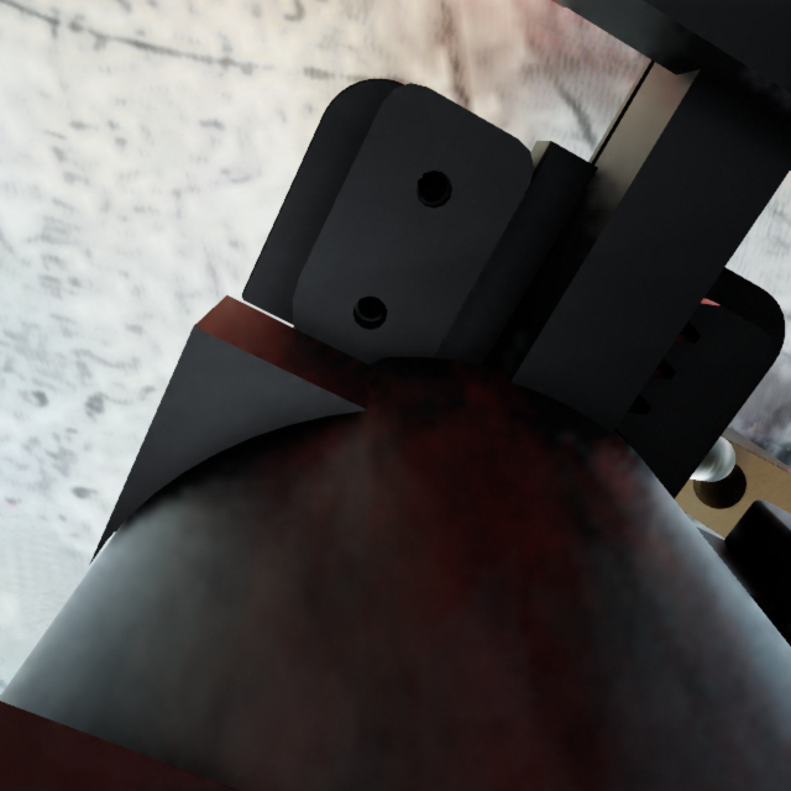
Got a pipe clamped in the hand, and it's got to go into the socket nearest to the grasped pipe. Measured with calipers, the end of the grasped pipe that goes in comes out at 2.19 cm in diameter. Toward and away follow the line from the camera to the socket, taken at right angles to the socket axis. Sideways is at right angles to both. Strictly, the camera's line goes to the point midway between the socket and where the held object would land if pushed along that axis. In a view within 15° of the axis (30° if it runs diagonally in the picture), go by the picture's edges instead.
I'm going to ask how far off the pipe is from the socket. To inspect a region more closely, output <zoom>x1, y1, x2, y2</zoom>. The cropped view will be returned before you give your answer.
<zoom>620, 390, 770, 540</zoom>
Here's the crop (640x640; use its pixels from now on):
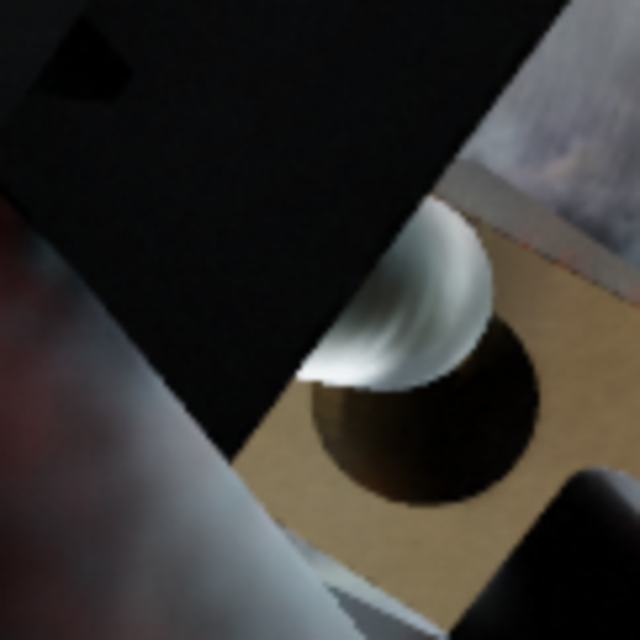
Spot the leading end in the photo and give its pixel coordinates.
(384, 287)
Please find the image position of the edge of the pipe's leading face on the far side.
(286, 243)
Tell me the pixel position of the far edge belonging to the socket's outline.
(321, 348)
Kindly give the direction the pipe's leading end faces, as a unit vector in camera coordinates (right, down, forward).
[0.64, 0.14, 0.76]
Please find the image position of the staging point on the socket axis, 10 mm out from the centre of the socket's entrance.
(388, 382)
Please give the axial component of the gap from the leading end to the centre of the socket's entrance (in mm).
3.9
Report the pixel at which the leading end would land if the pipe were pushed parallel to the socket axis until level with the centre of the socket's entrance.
(397, 294)
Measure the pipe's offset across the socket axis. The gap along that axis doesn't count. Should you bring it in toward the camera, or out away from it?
In toward the camera
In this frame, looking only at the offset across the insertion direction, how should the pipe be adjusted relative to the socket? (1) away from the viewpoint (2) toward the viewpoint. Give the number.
2
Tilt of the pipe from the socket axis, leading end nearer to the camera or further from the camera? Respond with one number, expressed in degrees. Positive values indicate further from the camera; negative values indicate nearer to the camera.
5
